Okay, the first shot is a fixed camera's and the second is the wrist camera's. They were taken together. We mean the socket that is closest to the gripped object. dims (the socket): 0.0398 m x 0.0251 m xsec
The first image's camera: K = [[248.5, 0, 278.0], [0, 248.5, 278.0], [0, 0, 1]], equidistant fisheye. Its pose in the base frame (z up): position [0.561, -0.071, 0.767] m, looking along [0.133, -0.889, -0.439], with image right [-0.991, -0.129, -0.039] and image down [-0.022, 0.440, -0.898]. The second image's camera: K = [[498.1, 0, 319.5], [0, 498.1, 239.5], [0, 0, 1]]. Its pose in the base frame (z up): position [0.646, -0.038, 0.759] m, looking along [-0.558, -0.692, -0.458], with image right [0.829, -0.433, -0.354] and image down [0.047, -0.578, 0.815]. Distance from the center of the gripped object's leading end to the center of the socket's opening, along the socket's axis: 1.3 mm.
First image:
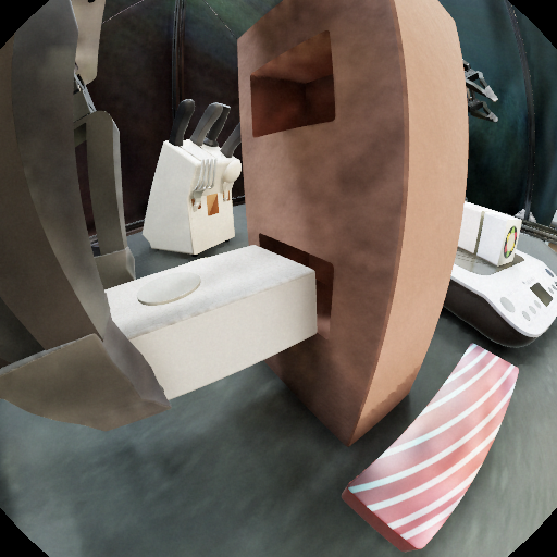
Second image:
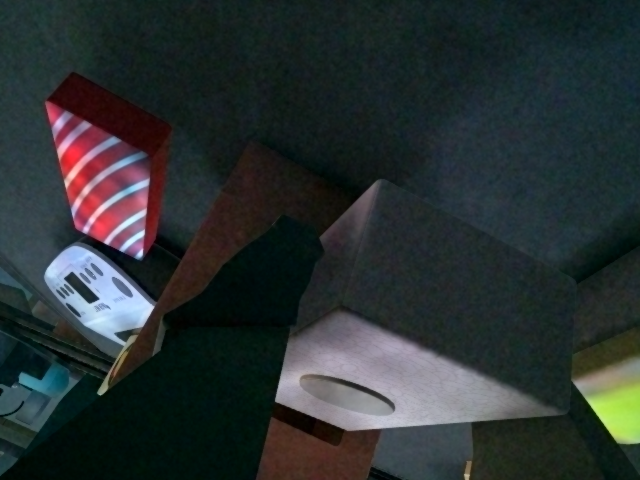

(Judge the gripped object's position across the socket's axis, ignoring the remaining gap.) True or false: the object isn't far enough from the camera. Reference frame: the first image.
False
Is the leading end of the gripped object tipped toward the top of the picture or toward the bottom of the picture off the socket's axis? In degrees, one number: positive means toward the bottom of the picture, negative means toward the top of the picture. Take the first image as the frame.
-1
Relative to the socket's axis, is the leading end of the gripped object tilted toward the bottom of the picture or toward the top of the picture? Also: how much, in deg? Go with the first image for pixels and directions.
up, 1°
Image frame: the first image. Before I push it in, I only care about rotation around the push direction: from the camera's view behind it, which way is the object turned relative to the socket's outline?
Counterclockwise
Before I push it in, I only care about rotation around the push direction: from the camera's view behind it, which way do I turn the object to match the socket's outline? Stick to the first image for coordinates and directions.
Clockwise
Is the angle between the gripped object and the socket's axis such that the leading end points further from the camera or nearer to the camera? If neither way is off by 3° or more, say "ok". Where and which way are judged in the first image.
ok
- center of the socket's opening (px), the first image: [290, 280]
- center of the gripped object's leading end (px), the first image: [283, 284]
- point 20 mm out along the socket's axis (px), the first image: [235, 299]
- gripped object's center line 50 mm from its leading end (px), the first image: [136, 336]
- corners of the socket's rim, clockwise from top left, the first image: [258, 232], [334, 264], [328, 340], [263, 290]
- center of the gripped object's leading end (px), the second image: [300, 366]
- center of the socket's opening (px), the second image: [289, 369]
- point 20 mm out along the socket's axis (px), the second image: [315, 359]
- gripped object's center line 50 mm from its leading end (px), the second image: [395, 326]
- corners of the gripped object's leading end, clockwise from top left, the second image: [252, 302], [370, 354], [349, 432], [220, 380]
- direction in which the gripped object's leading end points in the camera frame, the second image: [-0.37, 0.36, 0.86]
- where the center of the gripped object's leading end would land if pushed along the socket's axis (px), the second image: [298, 367]
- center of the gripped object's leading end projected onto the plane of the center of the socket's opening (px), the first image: [286, 283]
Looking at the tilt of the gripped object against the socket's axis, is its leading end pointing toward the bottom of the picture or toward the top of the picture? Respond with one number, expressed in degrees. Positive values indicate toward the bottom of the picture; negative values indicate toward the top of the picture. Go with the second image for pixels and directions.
1
